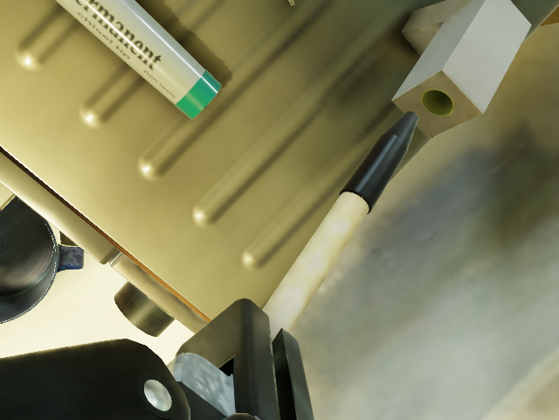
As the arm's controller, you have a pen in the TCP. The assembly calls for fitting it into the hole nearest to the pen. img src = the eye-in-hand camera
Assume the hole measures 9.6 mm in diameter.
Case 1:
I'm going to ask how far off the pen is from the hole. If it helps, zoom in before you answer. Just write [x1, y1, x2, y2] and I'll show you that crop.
[280, 20, 500, 240]
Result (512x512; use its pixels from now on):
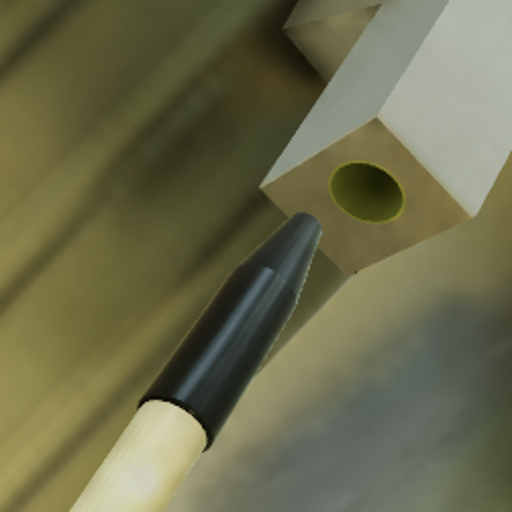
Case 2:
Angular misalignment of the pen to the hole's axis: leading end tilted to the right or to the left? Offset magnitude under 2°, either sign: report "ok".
ok
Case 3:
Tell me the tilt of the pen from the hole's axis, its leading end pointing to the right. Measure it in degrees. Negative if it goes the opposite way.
+0.8
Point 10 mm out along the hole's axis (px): [335, 244]
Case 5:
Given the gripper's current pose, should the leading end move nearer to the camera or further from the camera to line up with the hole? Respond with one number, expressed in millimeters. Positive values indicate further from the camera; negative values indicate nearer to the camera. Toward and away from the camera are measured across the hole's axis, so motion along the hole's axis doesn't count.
+7.2
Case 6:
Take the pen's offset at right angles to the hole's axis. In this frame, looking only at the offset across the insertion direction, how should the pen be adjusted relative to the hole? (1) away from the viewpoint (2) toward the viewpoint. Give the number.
1
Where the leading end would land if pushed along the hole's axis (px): [359, 140]
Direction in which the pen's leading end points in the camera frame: [0.54, -0.72, 0.44]
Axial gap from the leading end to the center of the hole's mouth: 15.9 mm
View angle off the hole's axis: 46.0°
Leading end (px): [306, 224]
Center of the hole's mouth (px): [366, 192]
